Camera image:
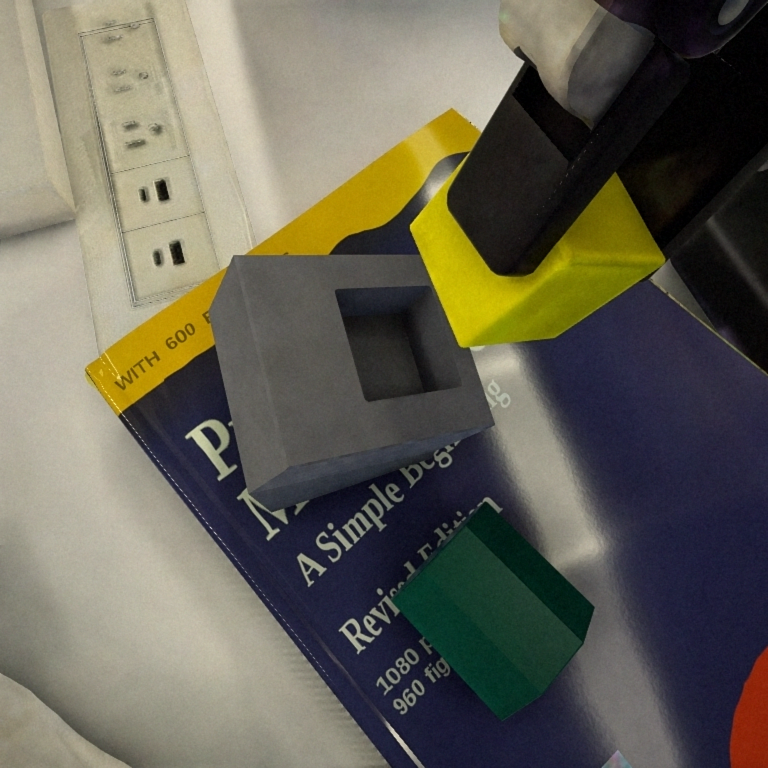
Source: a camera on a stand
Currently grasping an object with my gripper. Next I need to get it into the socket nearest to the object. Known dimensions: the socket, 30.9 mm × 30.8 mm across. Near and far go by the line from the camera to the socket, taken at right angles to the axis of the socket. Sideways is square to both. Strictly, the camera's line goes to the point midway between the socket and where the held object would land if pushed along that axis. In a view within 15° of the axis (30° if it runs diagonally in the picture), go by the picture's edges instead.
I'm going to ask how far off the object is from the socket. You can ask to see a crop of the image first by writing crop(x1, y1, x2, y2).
crop(260, 160, 640, 540)
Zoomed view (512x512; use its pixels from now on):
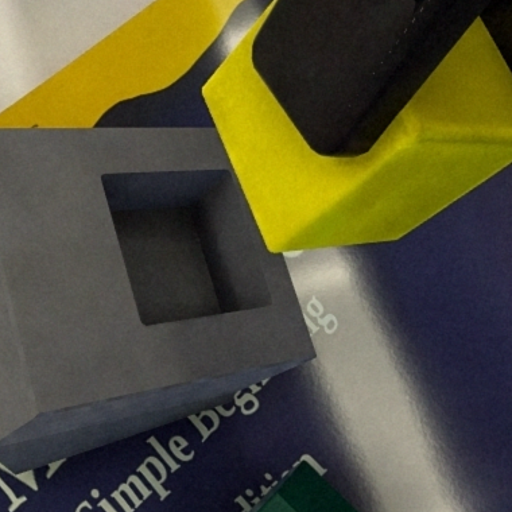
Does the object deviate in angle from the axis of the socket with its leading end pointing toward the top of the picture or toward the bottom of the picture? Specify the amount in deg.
3.2° down
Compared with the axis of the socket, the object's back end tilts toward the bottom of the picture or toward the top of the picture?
Up
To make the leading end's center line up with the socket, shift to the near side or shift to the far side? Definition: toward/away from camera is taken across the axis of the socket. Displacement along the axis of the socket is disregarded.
Near side
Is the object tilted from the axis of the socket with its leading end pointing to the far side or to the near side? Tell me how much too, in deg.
5.6° to the near side
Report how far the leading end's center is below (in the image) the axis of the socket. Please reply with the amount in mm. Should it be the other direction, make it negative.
2.2
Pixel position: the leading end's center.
[300, 168]
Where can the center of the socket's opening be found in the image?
[189, 241]
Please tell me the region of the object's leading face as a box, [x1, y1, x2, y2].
[197, 89, 396, 256]
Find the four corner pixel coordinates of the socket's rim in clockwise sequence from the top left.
[99, 173], [229, 169], [273, 305], [142, 326]
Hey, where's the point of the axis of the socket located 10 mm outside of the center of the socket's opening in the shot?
[215, 220]
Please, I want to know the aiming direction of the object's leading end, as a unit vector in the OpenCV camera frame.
[-0.48, 0.42, 0.77]
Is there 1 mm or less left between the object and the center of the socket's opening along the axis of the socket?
No
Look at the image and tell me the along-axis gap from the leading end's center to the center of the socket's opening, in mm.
31.9
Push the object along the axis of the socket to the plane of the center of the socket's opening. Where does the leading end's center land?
[203, 245]
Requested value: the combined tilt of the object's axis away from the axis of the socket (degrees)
6.5
